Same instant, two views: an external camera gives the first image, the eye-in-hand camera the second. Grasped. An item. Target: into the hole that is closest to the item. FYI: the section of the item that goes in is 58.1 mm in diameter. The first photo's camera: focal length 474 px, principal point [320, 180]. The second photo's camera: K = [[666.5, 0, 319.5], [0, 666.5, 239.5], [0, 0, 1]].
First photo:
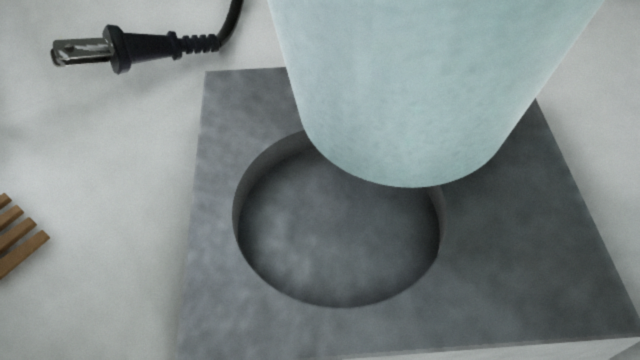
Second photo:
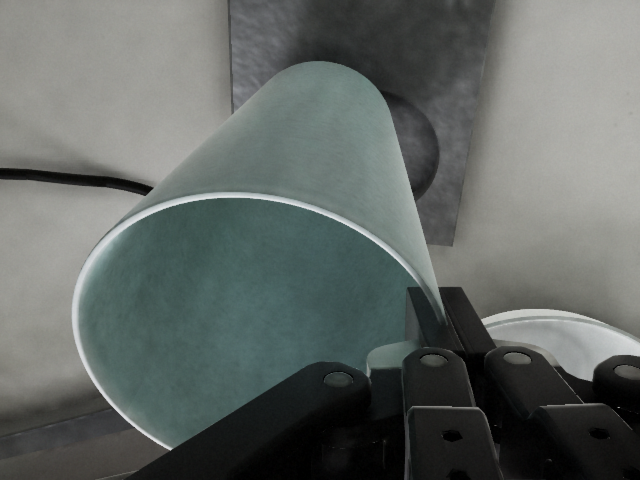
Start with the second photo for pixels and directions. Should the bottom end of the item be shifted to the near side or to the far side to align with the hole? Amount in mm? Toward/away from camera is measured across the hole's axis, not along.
15.8 mm to the far side
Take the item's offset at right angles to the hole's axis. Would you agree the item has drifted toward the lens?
Yes
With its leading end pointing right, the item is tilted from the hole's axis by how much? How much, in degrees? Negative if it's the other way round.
-0.6
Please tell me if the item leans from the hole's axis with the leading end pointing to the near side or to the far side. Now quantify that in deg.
0.7° to the near side
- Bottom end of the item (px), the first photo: [401, 107]
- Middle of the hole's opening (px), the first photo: [338, 204]
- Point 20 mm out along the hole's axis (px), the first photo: [340, 160]
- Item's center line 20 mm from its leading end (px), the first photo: [411, 48]
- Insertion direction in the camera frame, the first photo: [0.01, 0.58, 0.81]
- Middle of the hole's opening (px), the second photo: [368, 156]
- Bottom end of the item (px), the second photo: [321, 129]
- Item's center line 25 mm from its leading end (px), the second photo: [313, 157]
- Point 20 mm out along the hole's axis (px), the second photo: [365, 178]
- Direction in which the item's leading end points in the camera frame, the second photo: [0.12, -0.55, 0.83]
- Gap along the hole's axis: 18.1 mm
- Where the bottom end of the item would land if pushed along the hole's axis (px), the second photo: [326, 112]
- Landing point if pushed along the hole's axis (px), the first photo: [393, 148]
